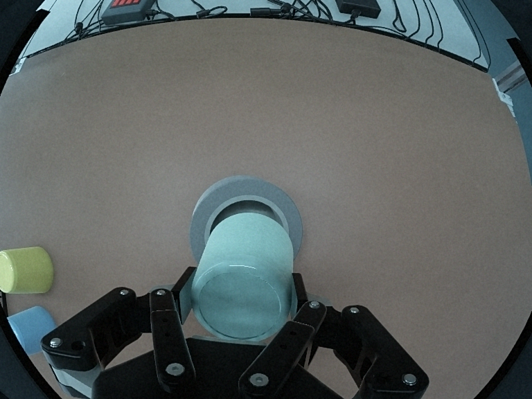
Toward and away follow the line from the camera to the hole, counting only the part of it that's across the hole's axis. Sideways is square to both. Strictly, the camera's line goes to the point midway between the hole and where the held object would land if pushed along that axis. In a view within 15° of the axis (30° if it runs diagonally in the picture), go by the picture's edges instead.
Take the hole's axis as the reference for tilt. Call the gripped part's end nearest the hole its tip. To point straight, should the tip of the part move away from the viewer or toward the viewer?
toward

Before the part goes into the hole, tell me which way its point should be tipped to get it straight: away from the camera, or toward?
Toward

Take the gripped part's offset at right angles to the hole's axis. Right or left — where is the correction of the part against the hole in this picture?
Right

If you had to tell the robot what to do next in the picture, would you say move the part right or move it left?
I'd say move it right.

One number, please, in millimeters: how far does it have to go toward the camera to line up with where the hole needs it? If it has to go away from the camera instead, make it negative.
+2 mm

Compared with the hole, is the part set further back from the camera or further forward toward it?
Further back

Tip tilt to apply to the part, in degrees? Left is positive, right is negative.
+11.7°

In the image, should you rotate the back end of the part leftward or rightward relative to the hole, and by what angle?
Rightward, 11.7°

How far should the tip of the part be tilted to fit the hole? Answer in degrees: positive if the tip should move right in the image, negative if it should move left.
-11.7°
